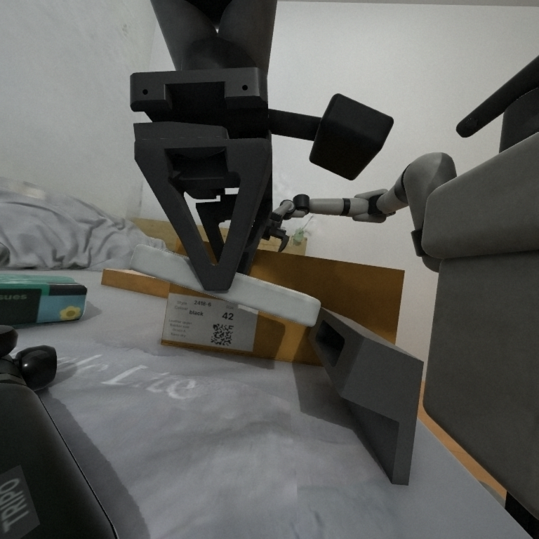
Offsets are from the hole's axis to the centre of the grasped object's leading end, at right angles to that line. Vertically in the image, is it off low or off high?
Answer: High
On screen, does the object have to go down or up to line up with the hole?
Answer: Down
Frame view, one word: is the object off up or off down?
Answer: up
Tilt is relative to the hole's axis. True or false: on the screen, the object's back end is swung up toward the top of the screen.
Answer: False
